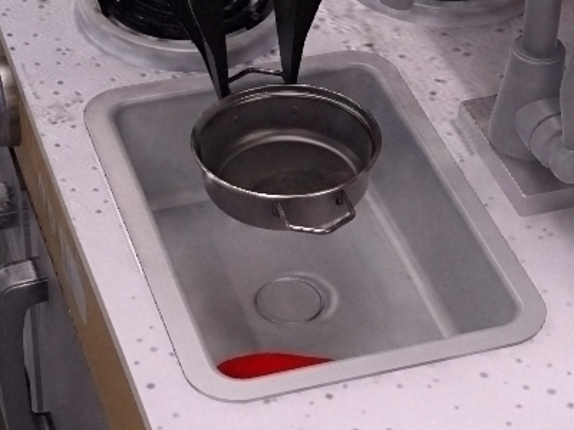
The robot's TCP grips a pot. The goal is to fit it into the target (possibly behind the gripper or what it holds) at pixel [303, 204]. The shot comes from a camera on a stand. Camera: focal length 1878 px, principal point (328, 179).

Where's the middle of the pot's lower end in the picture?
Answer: (286, 183)
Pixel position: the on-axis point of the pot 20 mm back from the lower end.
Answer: (286, 153)
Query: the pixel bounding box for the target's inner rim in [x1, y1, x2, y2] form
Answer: [104, 58, 531, 385]
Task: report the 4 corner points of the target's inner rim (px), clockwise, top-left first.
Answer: (104, 103), (370, 58), (531, 318), (221, 385)
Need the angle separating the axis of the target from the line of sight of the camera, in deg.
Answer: 51.1°
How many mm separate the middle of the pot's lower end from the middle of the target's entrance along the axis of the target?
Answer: 4.3 mm
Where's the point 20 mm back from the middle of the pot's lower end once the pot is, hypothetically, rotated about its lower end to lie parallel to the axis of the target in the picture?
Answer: (287, 153)
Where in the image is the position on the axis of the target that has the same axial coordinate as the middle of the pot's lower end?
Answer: (304, 197)
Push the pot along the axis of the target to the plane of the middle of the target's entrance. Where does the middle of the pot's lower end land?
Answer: (286, 190)
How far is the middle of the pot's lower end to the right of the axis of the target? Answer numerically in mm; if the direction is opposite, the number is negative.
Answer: -9.4
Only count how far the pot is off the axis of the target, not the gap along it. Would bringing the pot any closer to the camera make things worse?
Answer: No
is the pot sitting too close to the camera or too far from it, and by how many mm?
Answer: too far from the camera, 11.7 mm
